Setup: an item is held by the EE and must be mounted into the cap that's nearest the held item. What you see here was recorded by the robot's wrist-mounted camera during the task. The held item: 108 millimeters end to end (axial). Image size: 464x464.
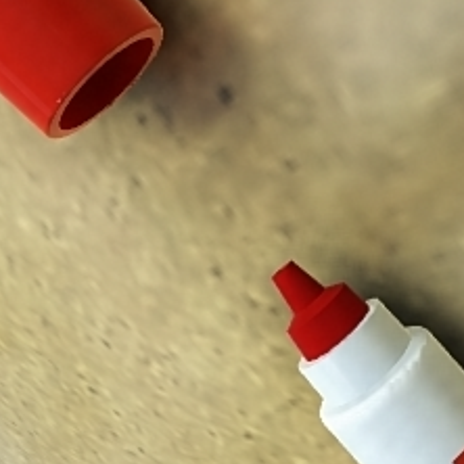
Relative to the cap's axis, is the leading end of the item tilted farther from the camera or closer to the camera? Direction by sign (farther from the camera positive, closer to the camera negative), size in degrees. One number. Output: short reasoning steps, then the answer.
If it were straight, the item would be seen about 99° from end-on
It's seen about 93° from end-on
Its tail end leans 99 - 93 = 6° closer to the camera, so its leading end points farther from the camera
Answer: 6
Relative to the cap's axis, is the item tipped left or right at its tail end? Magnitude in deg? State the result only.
3° left
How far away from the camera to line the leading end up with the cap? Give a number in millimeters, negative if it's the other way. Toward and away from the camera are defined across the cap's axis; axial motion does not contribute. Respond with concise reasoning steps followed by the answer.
Leading end at (281, 269), cap at (107, 85)
Gap along the axis ≈ 27.2 mm
Pushed straight in, it lands at (109, 93)
Its miss has a component of 7.1 px farther from the camera
Scale that way ≈ 2.39 px/mm
Offset = 7.1 / 2.39 = 3.0 mm
Answer: -3.0
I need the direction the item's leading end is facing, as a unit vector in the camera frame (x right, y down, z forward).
[-0.66, -0.75, -0.05]
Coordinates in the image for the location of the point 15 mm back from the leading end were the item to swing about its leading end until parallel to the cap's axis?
(367, 357)
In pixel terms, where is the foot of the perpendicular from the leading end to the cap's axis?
(287, 269)
